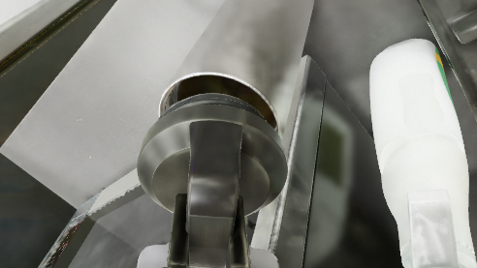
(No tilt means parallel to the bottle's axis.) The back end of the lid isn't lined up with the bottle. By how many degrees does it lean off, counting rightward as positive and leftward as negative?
+13.9°

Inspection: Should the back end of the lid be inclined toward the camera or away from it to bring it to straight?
The back end should be inclined 4.4° away from the camera.

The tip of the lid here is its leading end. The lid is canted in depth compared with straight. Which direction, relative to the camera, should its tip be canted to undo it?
Toward the camera

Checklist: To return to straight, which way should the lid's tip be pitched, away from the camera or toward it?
The tip should be pitched 4.4° toward the camera.
